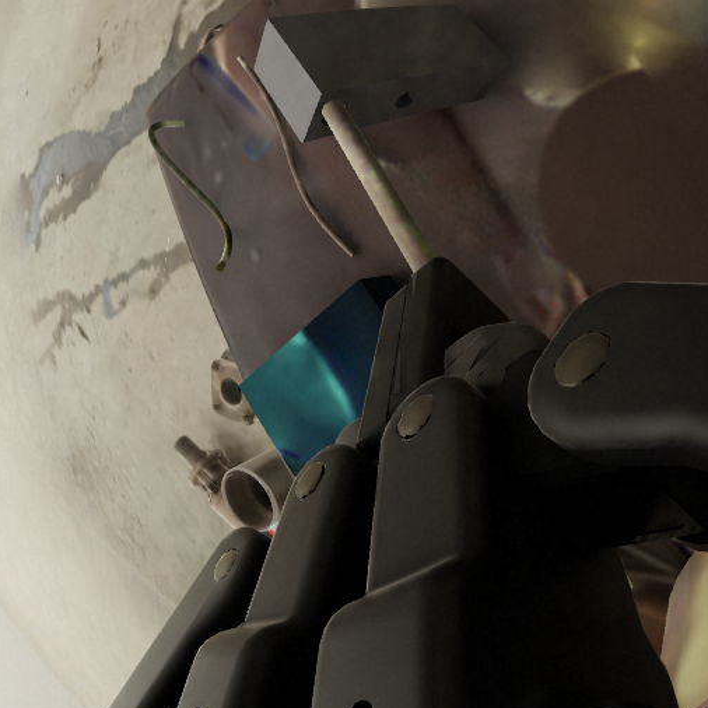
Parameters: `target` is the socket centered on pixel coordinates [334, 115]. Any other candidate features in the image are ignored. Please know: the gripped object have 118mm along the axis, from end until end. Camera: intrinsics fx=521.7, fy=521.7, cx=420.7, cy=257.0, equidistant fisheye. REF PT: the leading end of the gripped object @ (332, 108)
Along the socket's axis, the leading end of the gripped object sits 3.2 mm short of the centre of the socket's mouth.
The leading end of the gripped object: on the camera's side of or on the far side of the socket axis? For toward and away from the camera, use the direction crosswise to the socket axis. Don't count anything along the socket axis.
Camera's side
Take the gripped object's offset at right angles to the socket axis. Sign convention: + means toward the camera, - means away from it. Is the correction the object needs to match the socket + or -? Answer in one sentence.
The correction is -.
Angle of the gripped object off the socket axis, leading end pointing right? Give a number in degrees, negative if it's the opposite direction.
4
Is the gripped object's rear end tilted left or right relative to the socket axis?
Left
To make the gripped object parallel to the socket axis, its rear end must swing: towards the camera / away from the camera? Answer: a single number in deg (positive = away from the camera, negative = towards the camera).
10
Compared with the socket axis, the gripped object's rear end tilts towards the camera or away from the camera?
Towards
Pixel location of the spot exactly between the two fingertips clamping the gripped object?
(449, 310)
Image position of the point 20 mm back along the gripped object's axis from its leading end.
(367, 168)
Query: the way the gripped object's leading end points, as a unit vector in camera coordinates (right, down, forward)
[-0.47, -0.80, 0.38]
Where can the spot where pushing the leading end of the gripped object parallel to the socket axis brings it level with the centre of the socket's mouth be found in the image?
(325, 98)
